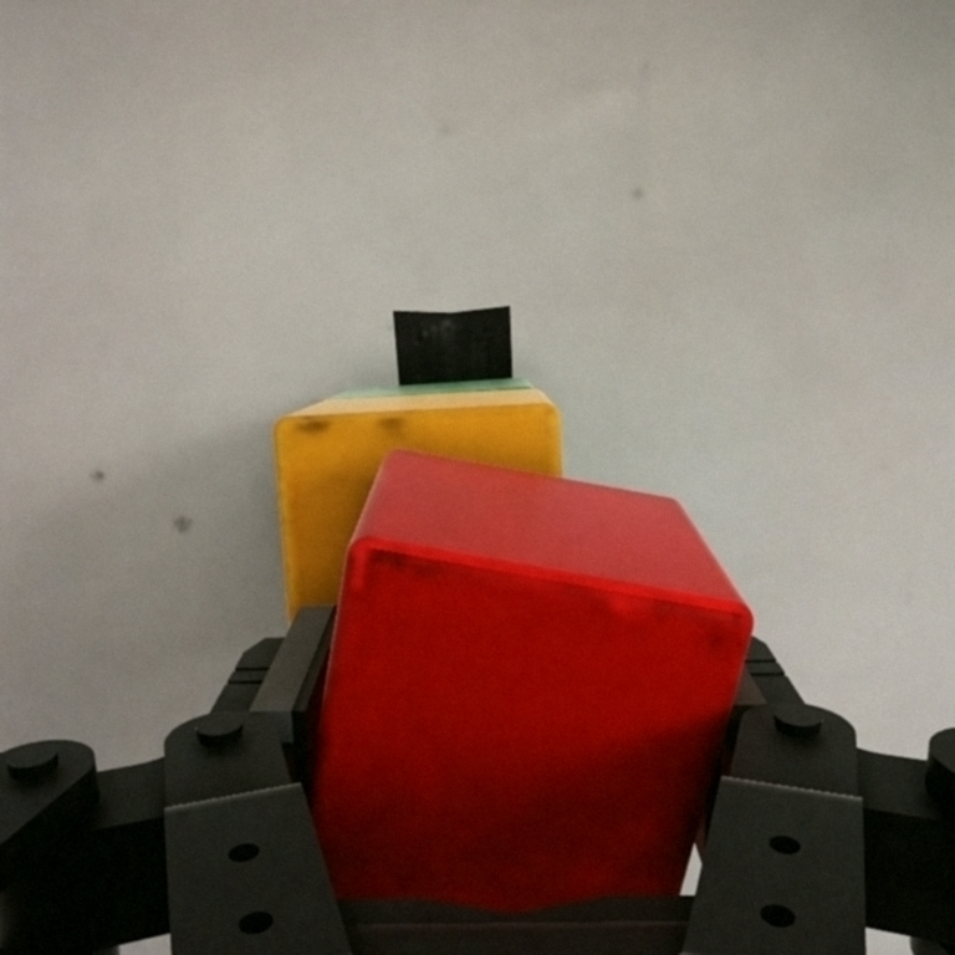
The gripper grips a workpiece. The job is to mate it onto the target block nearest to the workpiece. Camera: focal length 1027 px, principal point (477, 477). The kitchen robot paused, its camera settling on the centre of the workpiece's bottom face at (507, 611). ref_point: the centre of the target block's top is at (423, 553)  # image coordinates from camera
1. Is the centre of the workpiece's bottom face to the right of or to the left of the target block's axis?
right
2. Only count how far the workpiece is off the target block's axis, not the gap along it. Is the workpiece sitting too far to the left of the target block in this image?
No
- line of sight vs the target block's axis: 13°
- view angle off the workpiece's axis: 22°
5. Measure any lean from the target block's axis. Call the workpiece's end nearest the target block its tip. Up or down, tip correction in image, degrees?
Down 7°
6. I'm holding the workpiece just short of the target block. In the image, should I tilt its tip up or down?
Down
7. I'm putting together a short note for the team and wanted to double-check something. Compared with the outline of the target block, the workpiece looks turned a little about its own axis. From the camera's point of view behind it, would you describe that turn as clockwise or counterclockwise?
Clockwise
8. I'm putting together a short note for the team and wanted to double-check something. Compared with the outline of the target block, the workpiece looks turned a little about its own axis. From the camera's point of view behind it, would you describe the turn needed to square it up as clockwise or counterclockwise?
Counterclockwise
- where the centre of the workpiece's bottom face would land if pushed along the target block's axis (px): (506, 602)
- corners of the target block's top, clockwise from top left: (271, 419), (558, 404), (570, 683), (293, 696)
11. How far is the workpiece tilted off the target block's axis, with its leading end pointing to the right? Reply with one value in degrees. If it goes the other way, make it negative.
0
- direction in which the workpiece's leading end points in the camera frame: [0.01, -0.26, 0.97]
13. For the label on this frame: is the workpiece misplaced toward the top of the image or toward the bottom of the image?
Bottom
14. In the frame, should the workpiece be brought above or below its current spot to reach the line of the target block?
Above
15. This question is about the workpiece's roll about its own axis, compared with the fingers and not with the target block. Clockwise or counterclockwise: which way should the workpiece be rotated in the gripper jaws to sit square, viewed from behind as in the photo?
Counterclockwise
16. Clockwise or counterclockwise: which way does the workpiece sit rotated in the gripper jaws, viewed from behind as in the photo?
Clockwise
